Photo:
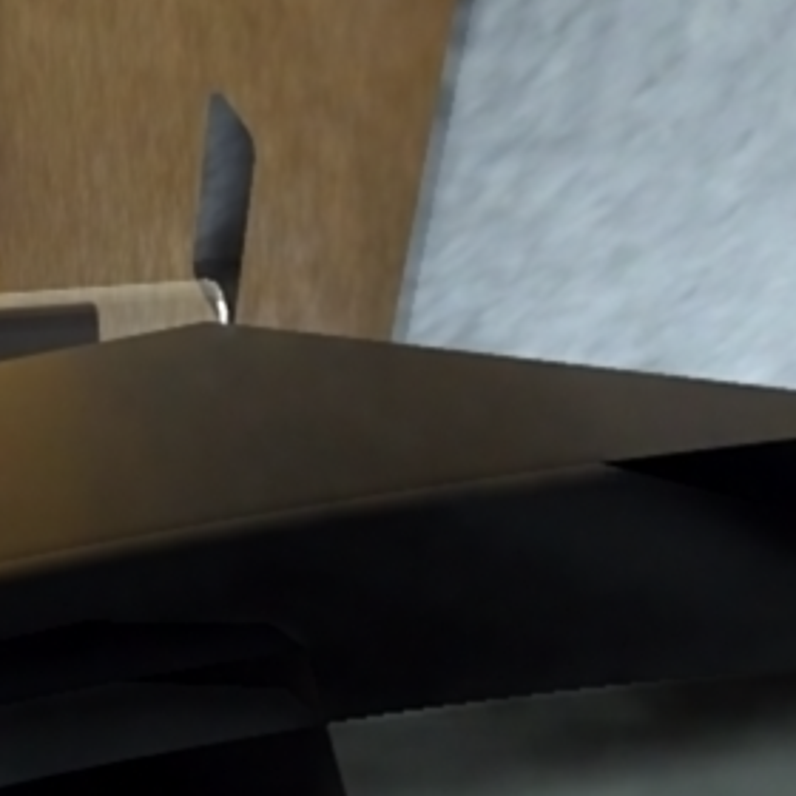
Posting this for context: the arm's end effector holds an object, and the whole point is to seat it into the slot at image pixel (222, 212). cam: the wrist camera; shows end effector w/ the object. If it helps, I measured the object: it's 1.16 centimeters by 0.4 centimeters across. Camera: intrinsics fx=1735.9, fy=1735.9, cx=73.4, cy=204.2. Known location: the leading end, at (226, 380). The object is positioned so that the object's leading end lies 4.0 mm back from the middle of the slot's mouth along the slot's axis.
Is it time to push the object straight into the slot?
Not yet. Swing the object's rear end 5.2 degrees down in the image and 16.0 degrees closer to the camera, pivoting on its leading end. Twist it 15.7 degrees clockwise, as seen from its rear end. Shift the object 9.9 mm up in the image and 6.8 mm farther from the camera. Then slide it straight in.
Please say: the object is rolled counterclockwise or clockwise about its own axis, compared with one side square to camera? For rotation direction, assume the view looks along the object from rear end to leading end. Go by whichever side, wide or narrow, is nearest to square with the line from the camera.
clockwise
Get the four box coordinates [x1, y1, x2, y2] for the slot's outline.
[191, 79, 257, 342]
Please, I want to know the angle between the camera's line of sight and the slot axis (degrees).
69.5 degrees
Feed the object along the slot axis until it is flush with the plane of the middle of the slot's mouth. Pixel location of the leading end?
(290, 369)
